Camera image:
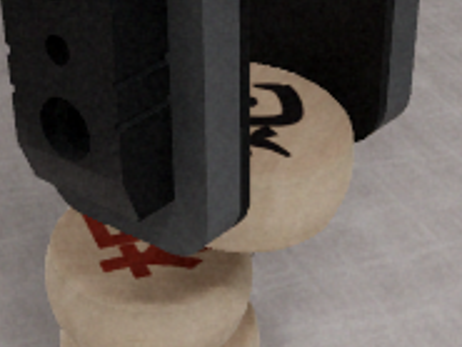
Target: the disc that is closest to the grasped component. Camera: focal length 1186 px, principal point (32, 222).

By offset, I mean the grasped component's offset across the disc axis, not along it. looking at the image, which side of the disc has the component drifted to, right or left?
right

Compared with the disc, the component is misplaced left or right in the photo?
Right

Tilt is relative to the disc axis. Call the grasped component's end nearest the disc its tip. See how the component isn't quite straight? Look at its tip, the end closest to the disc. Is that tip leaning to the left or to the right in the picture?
Left

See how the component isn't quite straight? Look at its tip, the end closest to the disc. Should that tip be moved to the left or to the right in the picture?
Right
